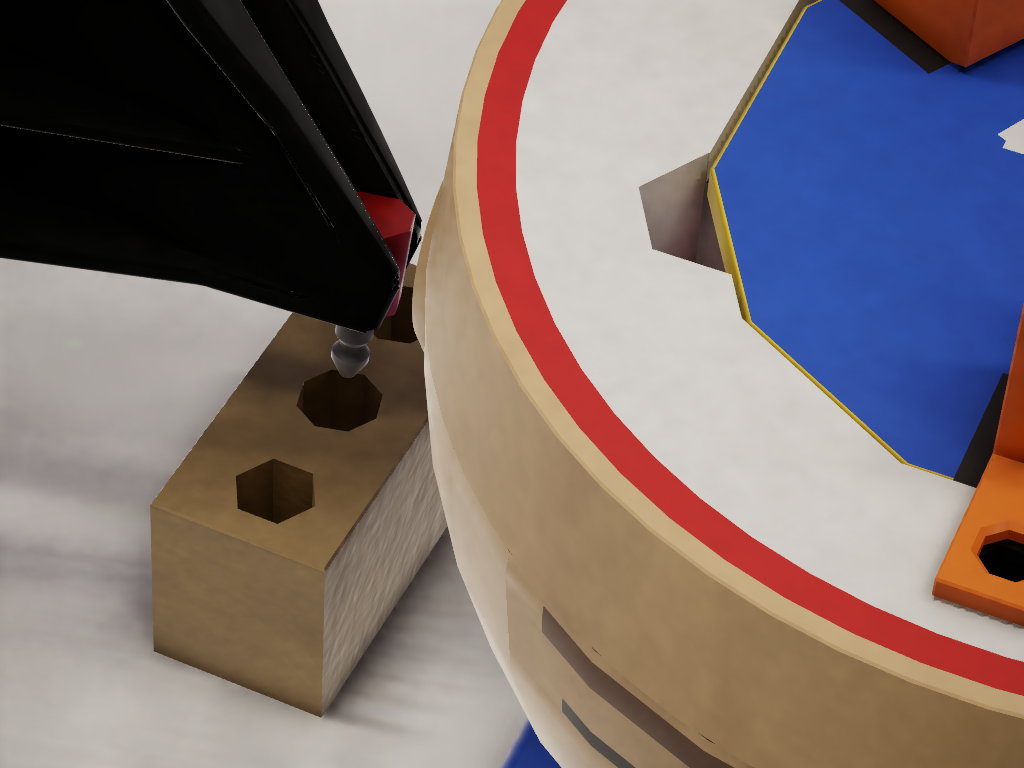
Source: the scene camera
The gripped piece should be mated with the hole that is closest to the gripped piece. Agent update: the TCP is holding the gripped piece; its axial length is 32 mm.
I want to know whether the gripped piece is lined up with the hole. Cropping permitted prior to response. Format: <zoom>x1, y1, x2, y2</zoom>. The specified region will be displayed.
<zoom>130, 150, 610, 630</zoom>
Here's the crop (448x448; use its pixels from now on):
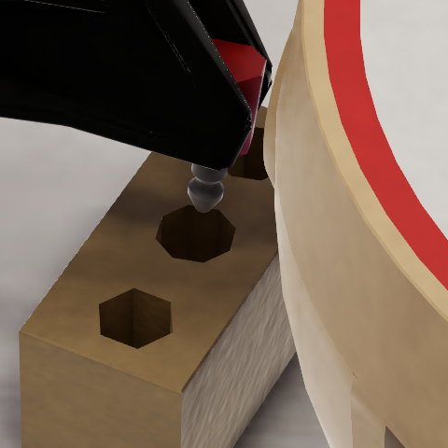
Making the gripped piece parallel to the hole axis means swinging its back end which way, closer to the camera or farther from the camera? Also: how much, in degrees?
8° closer
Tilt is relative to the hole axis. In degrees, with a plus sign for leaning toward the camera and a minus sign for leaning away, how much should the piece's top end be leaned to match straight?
+8°
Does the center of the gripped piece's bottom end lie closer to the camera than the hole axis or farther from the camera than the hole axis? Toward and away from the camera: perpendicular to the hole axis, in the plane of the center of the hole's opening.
Closer
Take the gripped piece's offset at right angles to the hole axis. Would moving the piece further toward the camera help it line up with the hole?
No
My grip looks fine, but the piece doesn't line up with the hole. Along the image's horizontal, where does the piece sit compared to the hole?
To the right of it.
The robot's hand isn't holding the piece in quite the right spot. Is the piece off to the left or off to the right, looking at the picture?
It's off to the right.
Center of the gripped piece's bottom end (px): (202, 209)
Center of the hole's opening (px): (195, 233)
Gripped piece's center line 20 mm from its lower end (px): (218, 114)
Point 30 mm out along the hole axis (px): (199, 108)
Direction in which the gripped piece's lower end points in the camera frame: [-0.16, 0.78, 0.60]
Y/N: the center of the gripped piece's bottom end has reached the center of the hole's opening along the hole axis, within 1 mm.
No
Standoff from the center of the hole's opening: 11.9 mm
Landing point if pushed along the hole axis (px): (201, 258)
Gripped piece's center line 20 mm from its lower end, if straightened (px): (204, 124)
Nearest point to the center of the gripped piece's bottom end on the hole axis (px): (197, 184)
